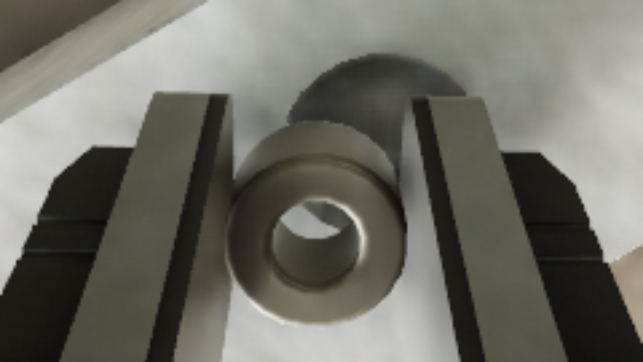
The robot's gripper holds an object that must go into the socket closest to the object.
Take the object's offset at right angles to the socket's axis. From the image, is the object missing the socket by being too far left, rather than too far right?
Yes
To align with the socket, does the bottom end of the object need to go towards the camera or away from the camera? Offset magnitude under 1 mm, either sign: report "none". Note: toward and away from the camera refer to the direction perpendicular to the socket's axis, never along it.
Towards
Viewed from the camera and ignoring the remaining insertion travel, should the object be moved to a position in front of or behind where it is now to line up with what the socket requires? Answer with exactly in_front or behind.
in_front
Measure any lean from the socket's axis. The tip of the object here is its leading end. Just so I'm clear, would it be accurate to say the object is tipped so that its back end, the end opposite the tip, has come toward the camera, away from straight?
Yes
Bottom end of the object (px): (316, 199)
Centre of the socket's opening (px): (381, 148)
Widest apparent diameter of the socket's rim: 202 px
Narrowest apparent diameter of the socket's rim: 182 px
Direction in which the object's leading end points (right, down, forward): [-0.05, -0.21, 0.98]
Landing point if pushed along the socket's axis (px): (316, 189)
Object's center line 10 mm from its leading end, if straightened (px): (318, 252)
